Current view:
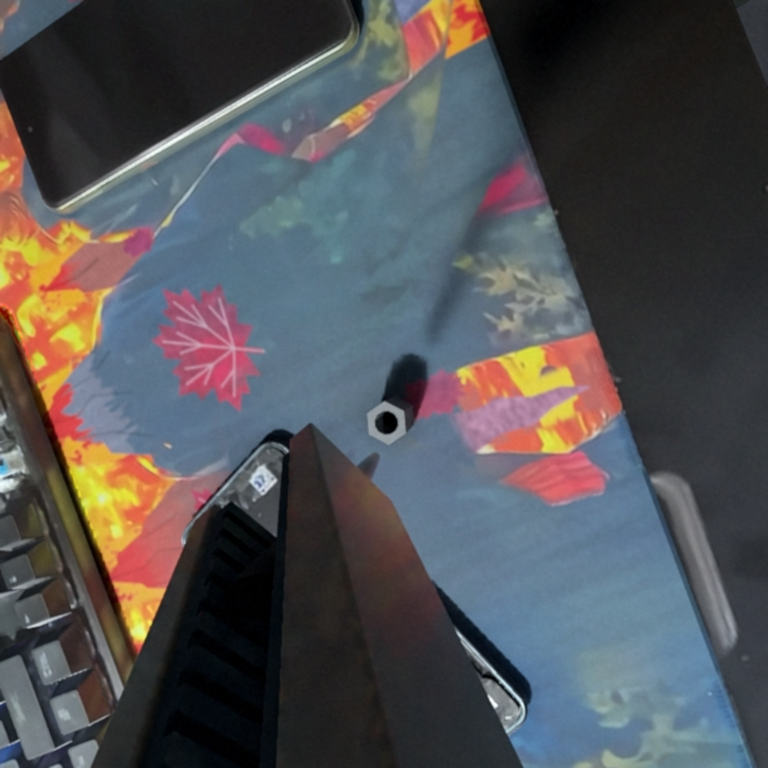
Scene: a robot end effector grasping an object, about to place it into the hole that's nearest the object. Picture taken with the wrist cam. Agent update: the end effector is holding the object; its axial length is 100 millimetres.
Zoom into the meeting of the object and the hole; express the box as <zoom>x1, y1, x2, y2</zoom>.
<zoom>330, 390, 430, 490</zoom>
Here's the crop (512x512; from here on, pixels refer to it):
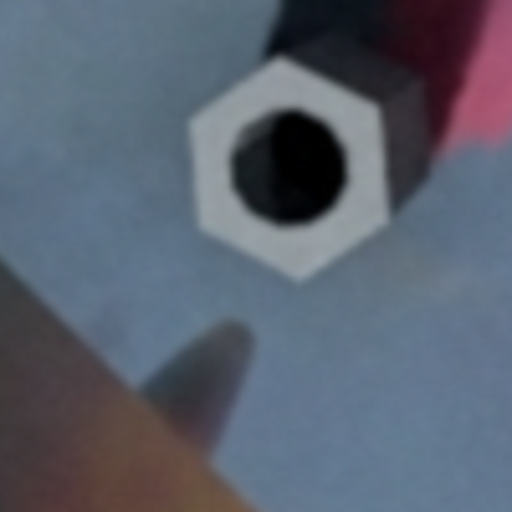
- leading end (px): (229, 345)
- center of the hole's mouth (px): (288, 168)
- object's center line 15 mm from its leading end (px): (200, 386)
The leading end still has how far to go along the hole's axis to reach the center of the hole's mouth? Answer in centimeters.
Can't tell exactly when looking along the axis: roughly 1.7 to 3.6 cm. A look from the side would settle it.
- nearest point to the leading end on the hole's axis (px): (215, 218)
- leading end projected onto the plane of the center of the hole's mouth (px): (300, 278)
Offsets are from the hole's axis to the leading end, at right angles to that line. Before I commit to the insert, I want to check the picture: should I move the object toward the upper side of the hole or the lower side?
Move it toward the upper side in the picture.
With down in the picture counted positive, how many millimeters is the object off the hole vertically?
8 mm
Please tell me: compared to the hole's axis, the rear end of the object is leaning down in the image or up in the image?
up
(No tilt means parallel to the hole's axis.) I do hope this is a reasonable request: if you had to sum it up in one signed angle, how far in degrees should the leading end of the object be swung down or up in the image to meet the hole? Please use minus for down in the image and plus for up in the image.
+3.6°
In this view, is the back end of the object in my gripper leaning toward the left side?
No
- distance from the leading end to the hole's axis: 0.8 cm
